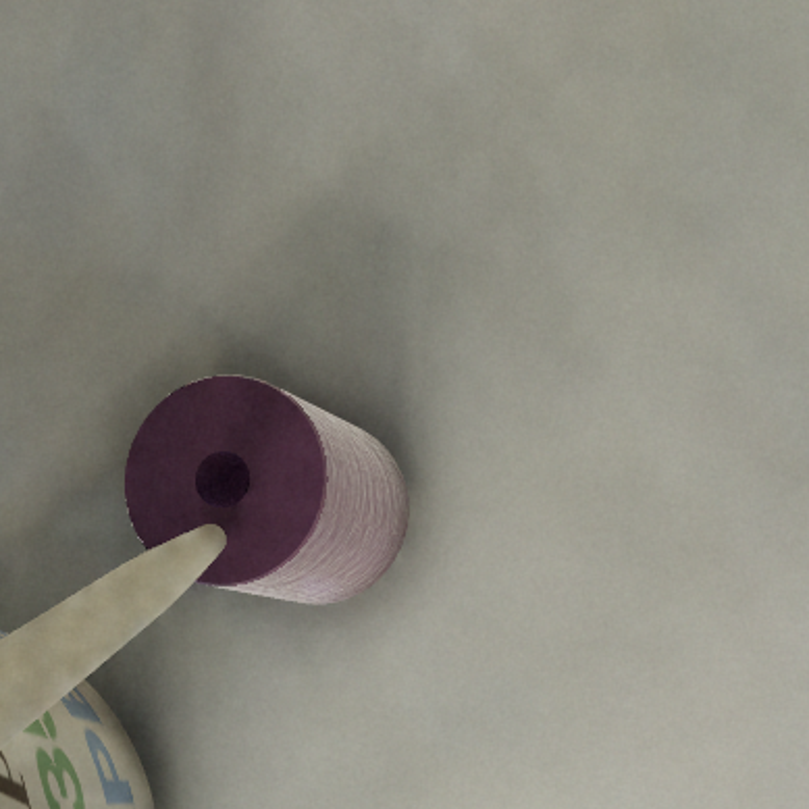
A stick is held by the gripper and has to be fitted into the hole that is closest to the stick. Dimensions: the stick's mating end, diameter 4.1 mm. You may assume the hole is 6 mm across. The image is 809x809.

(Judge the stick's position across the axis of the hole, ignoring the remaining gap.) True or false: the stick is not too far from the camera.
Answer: True

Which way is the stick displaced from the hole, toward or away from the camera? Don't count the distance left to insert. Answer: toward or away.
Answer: toward

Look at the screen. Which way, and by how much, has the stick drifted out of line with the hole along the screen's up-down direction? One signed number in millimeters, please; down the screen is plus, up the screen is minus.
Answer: +6 mm

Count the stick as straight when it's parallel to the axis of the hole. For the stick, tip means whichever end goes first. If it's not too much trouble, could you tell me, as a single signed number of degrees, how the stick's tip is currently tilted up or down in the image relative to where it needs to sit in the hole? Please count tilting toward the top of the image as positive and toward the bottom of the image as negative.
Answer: +6°

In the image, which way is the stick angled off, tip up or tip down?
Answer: Tip up

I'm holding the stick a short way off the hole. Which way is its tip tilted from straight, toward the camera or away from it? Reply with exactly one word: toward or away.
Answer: away

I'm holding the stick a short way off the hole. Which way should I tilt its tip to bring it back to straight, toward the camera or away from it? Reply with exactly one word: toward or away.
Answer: toward

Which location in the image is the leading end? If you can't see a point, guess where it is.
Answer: (211, 539)

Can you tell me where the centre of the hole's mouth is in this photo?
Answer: (222, 479)

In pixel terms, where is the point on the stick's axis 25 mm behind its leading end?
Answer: (178, 563)

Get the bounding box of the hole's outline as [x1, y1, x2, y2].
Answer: [195, 450, 250, 508]

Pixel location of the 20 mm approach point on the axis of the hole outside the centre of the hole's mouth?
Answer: (159, 458)

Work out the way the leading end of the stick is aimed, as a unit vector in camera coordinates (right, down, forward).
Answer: [0.17, -0.06, 0.98]

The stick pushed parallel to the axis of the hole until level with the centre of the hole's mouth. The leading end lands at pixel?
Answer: (220, 541)

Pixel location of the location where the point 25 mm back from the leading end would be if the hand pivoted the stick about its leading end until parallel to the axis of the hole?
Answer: (127, 518)
